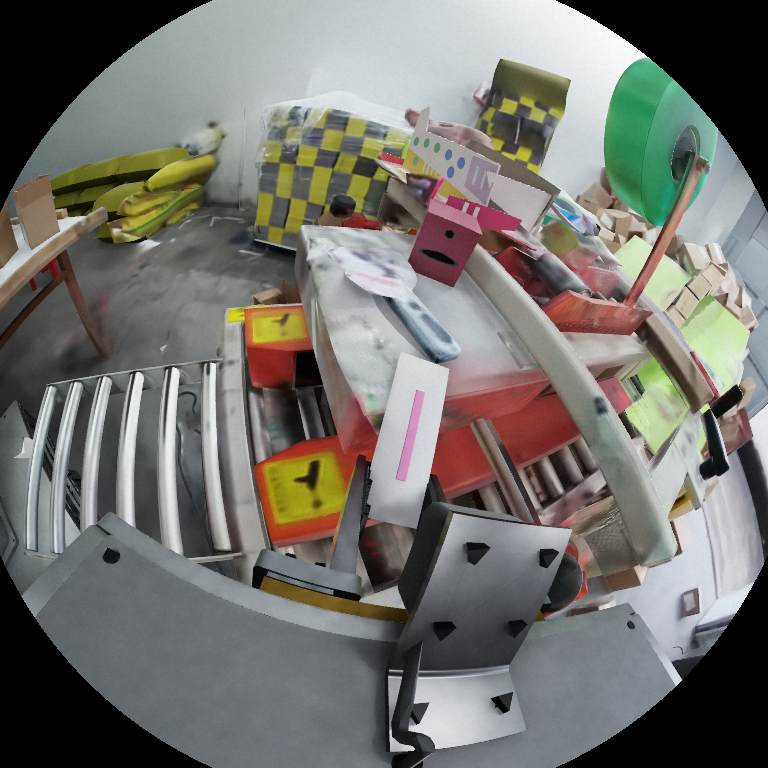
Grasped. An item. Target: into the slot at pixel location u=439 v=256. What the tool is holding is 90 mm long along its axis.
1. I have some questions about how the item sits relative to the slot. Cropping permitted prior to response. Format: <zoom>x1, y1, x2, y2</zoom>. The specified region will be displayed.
<zoom>140, 150, 600, 610</zoom>
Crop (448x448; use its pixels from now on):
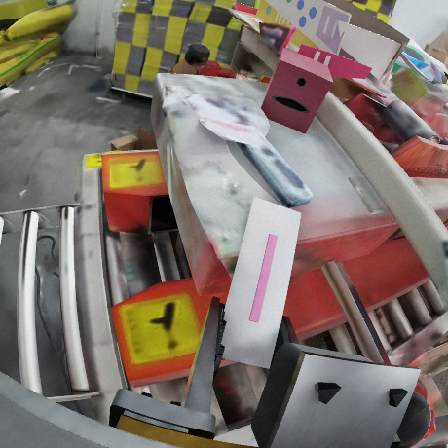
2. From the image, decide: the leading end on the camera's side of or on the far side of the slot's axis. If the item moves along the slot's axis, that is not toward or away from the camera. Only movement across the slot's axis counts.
Far side
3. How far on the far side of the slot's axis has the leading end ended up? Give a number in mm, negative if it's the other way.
14
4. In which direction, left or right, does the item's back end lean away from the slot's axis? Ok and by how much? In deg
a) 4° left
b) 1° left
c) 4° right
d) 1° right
a
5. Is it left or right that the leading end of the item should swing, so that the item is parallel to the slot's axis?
Left
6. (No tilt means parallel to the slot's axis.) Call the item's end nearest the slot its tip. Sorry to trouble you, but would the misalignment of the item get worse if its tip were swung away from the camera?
No
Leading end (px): (278, 204)
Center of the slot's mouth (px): (291, 103)
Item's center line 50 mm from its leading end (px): (260, 286)
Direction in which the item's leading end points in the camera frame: [0.24, -0.87, 0.43]
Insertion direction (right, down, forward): [0.18, -0.75, 0.64]
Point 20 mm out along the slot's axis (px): (290, 113)
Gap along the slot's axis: 113 mm
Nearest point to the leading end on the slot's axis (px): (284, 186)
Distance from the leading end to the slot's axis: 15 mm
